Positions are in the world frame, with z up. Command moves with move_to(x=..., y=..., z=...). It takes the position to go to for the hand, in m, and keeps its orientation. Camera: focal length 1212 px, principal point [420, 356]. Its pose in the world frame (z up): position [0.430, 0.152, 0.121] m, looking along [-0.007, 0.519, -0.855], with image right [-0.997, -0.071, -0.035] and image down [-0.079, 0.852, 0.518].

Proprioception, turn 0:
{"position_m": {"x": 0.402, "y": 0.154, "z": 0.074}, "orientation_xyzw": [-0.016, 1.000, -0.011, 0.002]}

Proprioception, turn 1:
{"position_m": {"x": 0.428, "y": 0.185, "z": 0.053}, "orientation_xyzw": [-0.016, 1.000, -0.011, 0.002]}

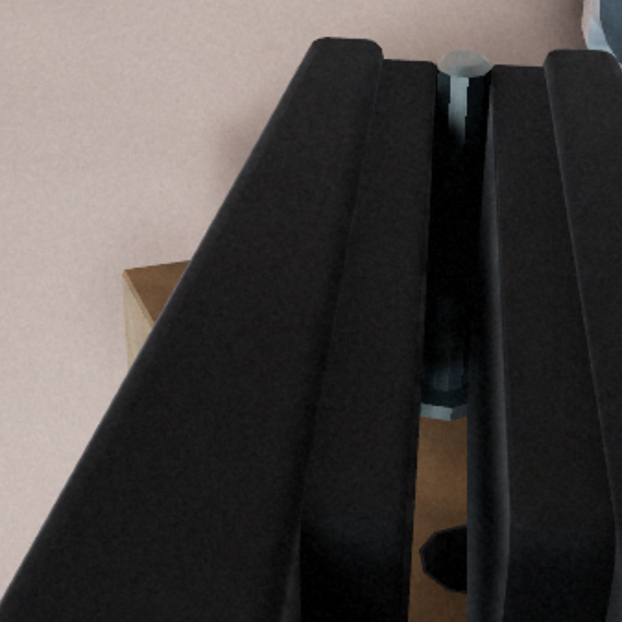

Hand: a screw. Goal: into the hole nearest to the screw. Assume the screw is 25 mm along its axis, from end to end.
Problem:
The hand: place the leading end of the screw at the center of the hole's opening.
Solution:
move_to(x=0.425, y=0.197, z=0.055)
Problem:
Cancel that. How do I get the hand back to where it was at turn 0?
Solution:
move_to(x=0.402, y=0.154, z=0.074)
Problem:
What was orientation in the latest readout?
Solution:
[-0.016, 1.000, -0.011, 0.002]
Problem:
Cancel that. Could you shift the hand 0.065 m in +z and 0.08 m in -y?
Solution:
move_to(x=0.428, y=0.105, z=0.118)
